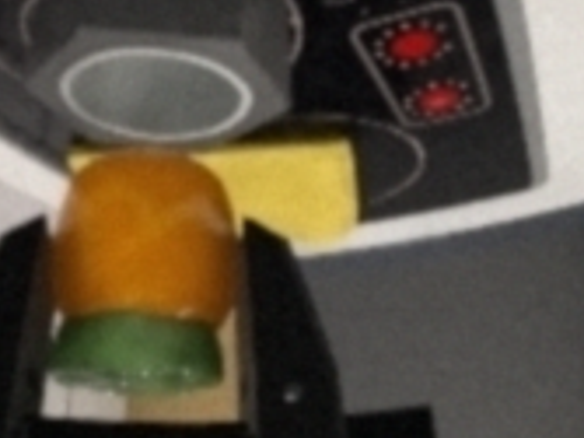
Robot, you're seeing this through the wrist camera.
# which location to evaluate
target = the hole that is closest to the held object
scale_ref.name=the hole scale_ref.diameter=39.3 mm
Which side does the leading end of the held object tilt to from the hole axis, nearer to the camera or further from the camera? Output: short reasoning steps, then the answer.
If it were straight, the held object would be seen about 69° from end-on
It's seen about 63° from end-on
Its rear end leans 69 - 63 = 6° nearer to the camera, so its leading end points further from the camera
Final answer: Further

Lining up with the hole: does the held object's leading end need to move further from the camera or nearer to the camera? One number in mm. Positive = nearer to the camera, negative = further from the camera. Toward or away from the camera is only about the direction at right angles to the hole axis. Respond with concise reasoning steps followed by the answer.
Leading end at (150, 176), hole at (155, 99)
Gap along the axis ≈ 17.9 mm
Pushed straight in, it lands at (156, 105)
Its miss has a component of 5.9 px further from the camera
Scale that way ≈ 2.0 px/mm
Offset = 5.9 / 2.0 = 3.0 mm
Final answer: 3.0

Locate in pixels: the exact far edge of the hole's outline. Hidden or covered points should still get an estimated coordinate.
(152, 135)

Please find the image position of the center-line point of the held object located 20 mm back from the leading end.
(144, 261)

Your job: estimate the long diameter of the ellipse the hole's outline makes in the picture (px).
174

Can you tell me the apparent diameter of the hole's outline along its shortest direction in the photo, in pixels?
80

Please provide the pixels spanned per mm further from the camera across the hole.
2.0
